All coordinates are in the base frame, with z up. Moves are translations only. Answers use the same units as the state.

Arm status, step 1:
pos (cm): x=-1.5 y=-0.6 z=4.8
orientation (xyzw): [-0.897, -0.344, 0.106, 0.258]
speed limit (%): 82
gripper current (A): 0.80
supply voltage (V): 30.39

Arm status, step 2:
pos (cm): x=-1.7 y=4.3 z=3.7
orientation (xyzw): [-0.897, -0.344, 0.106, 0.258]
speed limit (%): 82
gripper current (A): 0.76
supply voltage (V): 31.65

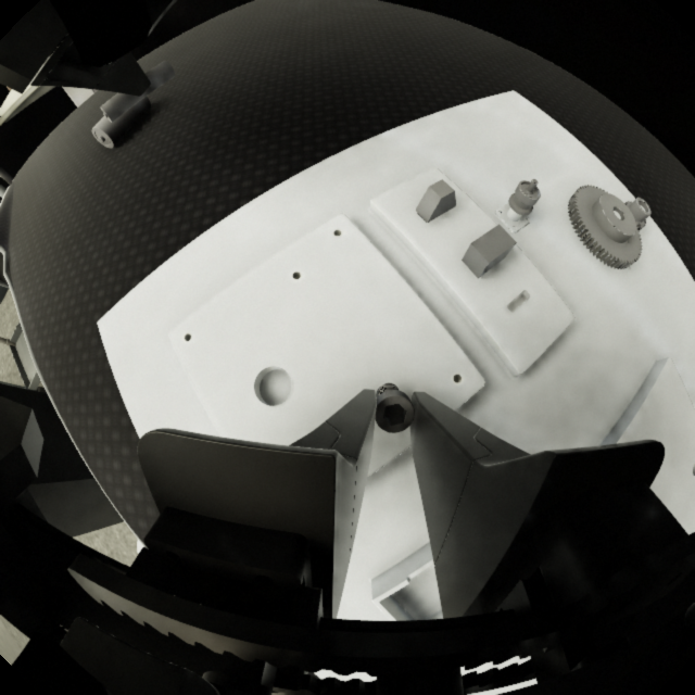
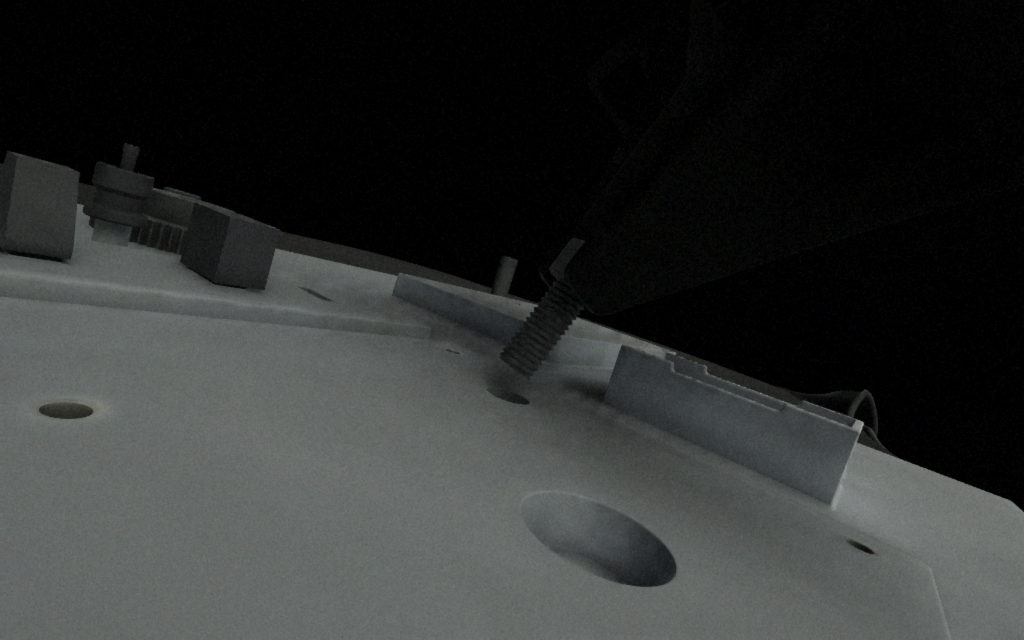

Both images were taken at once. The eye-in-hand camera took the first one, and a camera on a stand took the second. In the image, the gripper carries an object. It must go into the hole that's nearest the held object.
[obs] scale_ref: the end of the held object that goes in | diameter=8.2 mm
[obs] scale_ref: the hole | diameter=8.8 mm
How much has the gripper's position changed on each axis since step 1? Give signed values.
x=-0.2 y=4.9 z=-1.1
